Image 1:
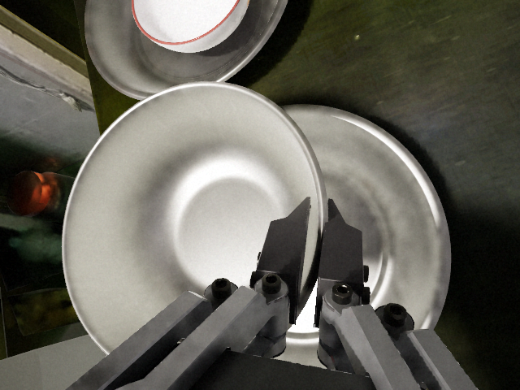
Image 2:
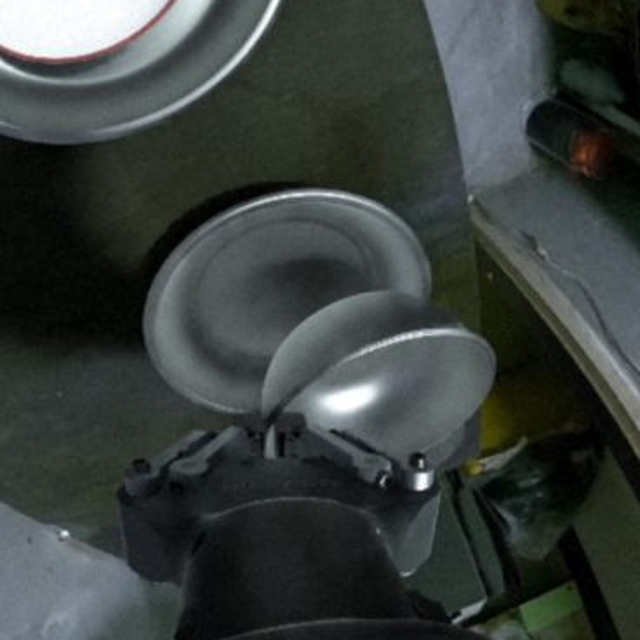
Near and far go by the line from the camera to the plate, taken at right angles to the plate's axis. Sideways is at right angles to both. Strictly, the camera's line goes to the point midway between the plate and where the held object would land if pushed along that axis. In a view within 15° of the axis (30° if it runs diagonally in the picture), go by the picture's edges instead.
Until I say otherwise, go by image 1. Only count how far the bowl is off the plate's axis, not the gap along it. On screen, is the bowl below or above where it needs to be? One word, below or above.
above

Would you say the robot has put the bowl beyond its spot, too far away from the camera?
Yes

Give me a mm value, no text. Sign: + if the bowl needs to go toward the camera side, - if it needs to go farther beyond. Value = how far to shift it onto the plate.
28.5

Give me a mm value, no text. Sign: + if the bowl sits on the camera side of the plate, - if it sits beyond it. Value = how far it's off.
-28.5

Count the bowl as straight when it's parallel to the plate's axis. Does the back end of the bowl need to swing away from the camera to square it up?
No

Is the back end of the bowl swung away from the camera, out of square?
Yes

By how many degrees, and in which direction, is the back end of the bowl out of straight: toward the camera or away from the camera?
2°, away from the camera

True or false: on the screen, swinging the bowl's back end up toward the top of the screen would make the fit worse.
True

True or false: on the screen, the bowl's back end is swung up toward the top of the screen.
True
